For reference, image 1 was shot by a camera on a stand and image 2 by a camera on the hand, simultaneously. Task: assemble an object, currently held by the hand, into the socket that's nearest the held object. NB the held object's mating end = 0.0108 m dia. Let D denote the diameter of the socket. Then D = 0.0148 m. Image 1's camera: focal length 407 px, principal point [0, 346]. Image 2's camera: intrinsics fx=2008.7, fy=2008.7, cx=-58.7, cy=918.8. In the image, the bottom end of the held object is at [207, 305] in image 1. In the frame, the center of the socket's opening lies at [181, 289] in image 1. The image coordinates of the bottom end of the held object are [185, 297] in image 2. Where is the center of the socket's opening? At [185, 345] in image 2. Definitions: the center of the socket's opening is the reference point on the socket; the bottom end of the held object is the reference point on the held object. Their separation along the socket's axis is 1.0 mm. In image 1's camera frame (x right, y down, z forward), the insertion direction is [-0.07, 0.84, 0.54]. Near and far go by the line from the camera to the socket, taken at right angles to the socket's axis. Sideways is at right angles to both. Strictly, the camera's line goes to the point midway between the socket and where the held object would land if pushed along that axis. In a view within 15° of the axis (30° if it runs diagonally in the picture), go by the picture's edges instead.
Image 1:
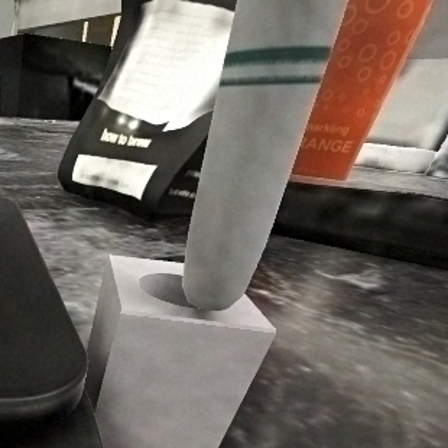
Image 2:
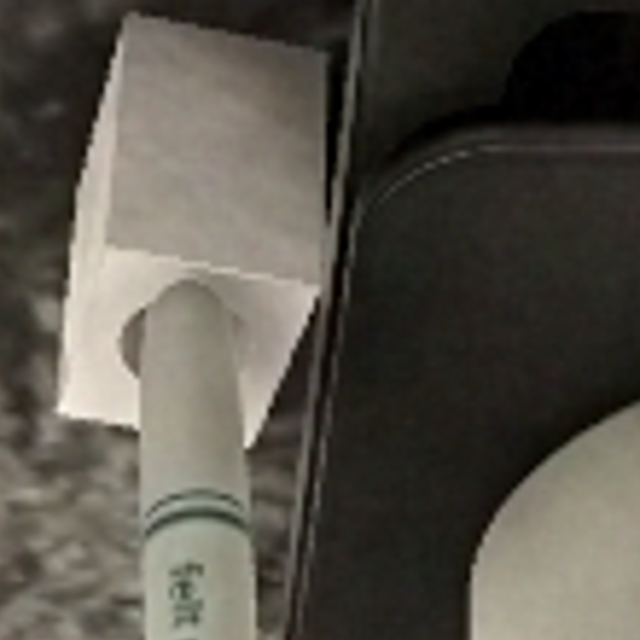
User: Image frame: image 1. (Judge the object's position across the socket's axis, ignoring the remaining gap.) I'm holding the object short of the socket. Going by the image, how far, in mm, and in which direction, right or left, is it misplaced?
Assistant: 4.8 mm, right
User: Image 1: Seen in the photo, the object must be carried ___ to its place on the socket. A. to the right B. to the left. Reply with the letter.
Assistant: B
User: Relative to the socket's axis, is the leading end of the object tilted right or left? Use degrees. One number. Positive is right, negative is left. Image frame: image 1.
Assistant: 5
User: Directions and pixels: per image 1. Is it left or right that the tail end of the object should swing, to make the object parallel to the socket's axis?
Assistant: Right
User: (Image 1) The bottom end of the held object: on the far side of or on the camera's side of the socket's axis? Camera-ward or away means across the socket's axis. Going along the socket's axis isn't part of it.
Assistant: Camera's side
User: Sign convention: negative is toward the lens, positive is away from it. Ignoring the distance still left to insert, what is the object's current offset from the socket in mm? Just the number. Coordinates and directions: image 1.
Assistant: -6.9
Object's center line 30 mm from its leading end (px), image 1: [267, 83]
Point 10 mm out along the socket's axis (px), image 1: [199, 234]
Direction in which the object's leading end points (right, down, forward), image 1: [0.02, 0.85, 0.52]
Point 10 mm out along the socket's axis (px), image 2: [181, 415]
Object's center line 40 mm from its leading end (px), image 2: [200, 608]
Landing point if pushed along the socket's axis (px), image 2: [186, 289]
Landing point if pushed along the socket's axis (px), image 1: [205, 311]
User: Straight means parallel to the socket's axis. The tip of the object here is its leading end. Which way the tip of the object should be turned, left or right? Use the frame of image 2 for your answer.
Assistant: It should be turned to the right.
